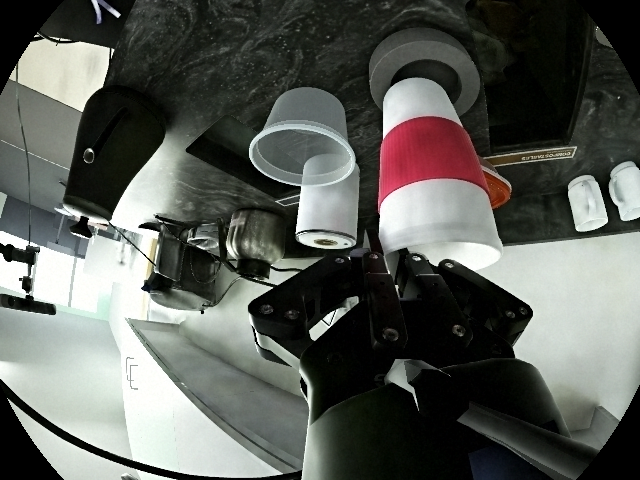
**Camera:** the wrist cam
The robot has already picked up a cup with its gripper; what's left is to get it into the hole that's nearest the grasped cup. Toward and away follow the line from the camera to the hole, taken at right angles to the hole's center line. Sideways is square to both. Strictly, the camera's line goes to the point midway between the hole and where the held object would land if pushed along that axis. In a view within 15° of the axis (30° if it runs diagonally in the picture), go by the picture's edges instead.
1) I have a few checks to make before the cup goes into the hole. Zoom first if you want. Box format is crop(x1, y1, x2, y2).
crop(250, 0, 550, 300)
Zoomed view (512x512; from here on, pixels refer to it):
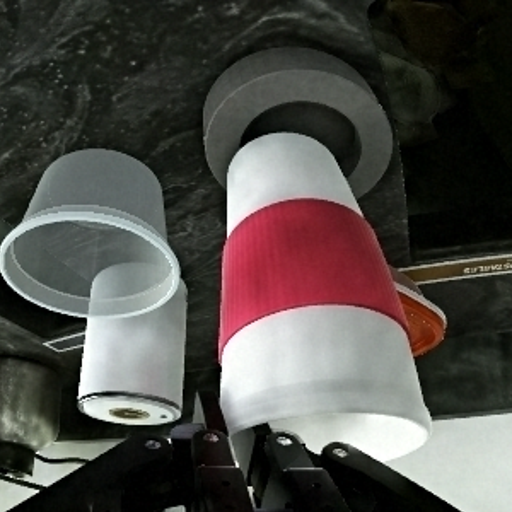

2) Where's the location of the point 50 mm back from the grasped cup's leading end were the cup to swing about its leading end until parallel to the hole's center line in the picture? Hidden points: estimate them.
(295, 241)

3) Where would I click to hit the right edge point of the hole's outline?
(361, 144)

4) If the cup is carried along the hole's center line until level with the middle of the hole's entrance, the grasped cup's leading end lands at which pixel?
(282, 173)

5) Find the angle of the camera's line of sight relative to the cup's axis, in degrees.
39°

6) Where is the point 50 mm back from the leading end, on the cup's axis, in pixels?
(297, 237)

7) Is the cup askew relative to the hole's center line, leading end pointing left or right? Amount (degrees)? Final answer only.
left, 2°

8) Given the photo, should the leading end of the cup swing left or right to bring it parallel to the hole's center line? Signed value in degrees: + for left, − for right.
-2

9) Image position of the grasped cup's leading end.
(283, 178)

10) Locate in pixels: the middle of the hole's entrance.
(301, 152)

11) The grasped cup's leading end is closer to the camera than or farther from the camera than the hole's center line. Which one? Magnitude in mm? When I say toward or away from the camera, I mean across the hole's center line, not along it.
farther, 14.7 mm

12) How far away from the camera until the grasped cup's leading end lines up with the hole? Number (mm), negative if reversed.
-14.7

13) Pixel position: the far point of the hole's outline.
(310, 194)

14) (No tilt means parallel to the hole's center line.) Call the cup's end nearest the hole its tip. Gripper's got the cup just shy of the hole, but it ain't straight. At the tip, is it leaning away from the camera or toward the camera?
Away

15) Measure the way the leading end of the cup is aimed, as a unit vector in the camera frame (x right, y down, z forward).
[0.10, -0.94, 0.33]
